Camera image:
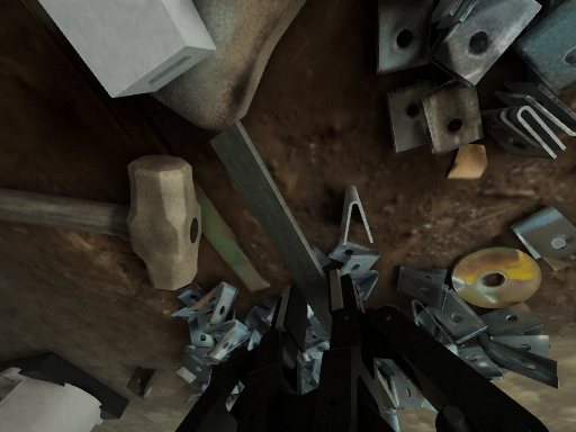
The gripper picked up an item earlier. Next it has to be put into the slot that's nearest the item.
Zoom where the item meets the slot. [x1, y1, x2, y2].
[60, 0, 360, 300]
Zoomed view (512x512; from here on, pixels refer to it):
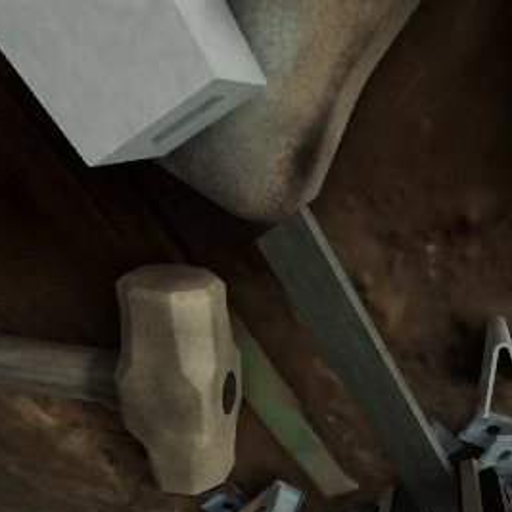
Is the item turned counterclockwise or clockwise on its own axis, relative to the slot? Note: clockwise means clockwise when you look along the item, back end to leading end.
Counterclockwise
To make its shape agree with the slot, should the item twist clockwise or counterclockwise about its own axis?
Clockwise
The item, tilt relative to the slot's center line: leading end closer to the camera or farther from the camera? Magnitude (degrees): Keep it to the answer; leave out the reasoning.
Farther, 10°
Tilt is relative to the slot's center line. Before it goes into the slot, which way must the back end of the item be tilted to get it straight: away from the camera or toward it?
The back end must be tilted 10° away from the camera.
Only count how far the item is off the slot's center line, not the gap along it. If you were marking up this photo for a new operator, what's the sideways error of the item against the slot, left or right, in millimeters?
Right, 9.5 mm
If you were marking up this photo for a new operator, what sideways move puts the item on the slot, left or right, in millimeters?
Left, 9.5 mm
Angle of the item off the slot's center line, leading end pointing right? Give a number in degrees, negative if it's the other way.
0
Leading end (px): (279, 223)
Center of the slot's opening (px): (181, 122)
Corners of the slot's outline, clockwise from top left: (137, 148), (212, 95), (225, 96), (153, 146)
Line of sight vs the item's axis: 82°
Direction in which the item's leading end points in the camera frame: [-0.47, -0.84, -0.28]
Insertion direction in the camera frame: [-0.43, -0.79, -0.44]
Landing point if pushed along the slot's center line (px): (210, 105)
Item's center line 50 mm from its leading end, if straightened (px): (354, 351)
